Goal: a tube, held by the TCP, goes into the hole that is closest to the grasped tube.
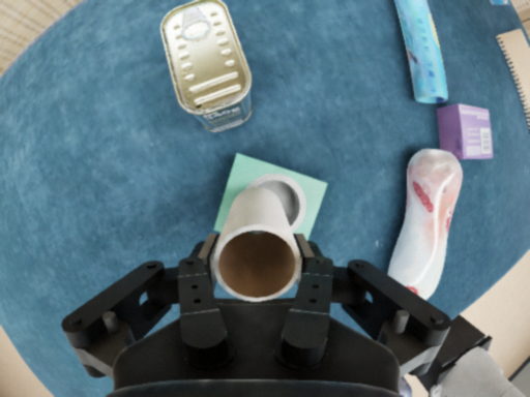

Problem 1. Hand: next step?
Swing the tube's tail end 5 degrees toward the top of the picture, pivoting on its leading end. Move the tube 16 mm to the right and 4 mm toward the top of the picture. Then guide it straight in.
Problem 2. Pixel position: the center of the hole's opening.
(273, 206)
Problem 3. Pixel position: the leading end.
(256, 212)
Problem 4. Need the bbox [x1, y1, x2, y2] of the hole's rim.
[247, 180, 299, 232]
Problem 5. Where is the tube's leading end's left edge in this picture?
(230, 212)
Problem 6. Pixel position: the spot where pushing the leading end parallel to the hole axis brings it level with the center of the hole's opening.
(256, 211)
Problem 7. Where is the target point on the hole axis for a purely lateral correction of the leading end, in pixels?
(274, 208)
